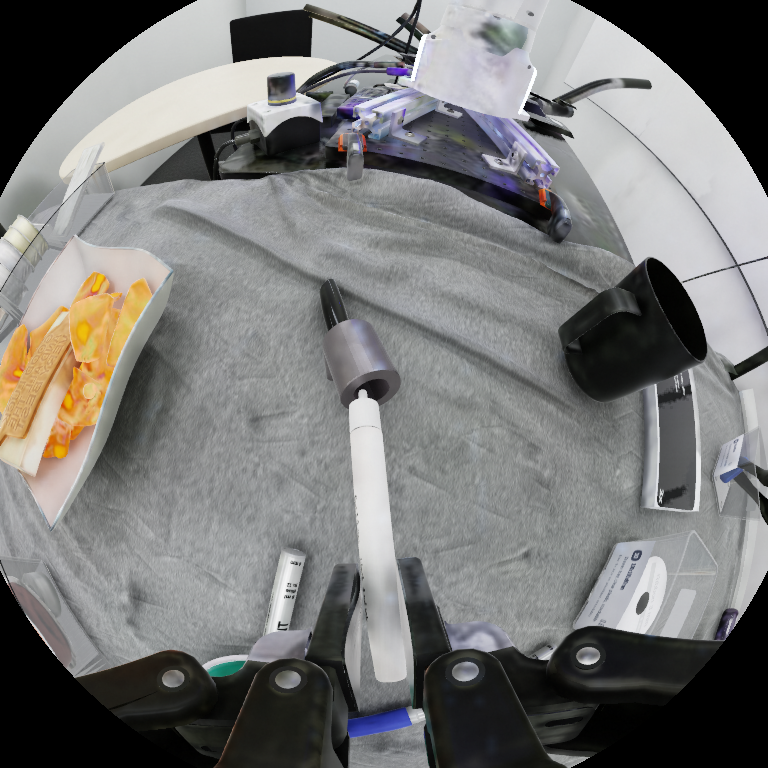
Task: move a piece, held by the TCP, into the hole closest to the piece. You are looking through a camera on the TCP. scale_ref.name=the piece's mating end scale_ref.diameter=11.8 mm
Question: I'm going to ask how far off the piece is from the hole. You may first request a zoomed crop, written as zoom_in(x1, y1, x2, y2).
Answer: zoom_in(280, 320, 430, 470)
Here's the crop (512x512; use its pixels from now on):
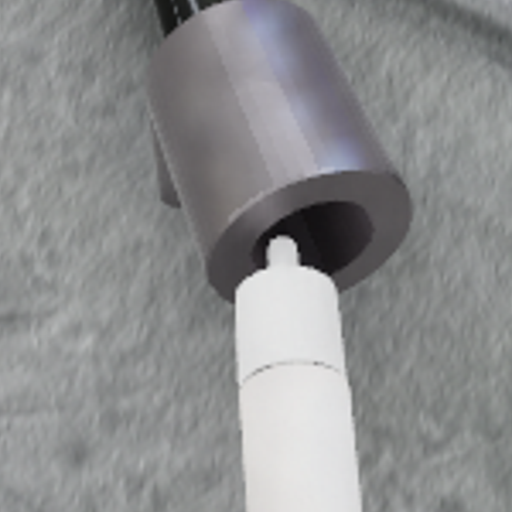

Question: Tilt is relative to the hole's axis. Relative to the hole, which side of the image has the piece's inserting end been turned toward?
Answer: Right

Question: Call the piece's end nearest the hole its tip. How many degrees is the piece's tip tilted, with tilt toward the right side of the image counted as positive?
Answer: 14°

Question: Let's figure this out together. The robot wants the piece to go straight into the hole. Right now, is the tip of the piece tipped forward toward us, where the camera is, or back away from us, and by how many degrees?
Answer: Back away from us, 7 degrees.

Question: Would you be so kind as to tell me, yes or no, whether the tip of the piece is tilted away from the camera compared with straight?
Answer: Yes

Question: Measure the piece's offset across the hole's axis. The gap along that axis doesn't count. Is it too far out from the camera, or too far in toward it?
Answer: Too far in toward the camera, 6.5 mm.

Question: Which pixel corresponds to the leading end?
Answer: (281, 239)

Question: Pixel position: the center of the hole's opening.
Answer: (312, 245)

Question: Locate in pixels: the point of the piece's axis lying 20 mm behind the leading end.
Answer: (292, 378)

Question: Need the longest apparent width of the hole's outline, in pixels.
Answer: 132

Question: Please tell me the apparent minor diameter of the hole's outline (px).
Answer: 73

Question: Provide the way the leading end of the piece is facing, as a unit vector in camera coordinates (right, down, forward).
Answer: [-0.10, -0.76, 0.65]

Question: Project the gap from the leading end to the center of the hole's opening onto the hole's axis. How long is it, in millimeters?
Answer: 1.7 mm

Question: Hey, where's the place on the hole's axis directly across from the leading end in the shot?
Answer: (316, 255)

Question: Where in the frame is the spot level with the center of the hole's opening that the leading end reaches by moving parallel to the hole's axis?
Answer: (277, 229)

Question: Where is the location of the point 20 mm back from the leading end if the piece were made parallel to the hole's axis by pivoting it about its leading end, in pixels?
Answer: (339, 375)

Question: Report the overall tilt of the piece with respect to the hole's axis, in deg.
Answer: 15
